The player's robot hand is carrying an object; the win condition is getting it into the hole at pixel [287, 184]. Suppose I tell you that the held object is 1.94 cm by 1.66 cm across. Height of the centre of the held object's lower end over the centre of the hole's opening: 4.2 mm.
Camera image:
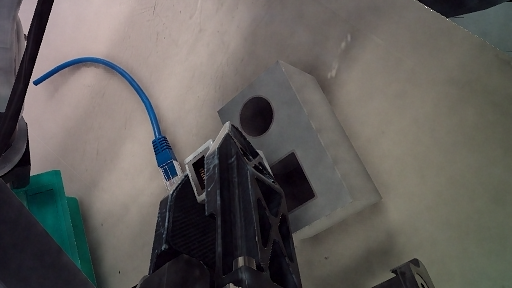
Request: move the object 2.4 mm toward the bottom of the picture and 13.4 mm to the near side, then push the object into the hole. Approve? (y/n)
No. Tilt the object's back end 4° toward the bottom of the picture, pivoting on its leading end. Then make that move, and guide it straight in.
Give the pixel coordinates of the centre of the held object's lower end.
(257, 178)
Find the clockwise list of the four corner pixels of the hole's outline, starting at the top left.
(261, 172), (293, 151), (315, 196), (281, 216)
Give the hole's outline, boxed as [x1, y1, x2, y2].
[261, 151, 315, 216]
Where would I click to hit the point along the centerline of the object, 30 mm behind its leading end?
(212, 172)
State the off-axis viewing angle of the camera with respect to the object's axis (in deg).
36°
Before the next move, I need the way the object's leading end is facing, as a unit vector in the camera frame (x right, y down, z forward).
[0.58, 0.15, 0.80]
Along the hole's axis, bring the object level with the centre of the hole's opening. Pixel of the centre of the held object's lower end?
(262, 178)
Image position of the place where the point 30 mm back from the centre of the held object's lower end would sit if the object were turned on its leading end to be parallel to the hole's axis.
(212, 176)
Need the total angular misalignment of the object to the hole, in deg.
4°
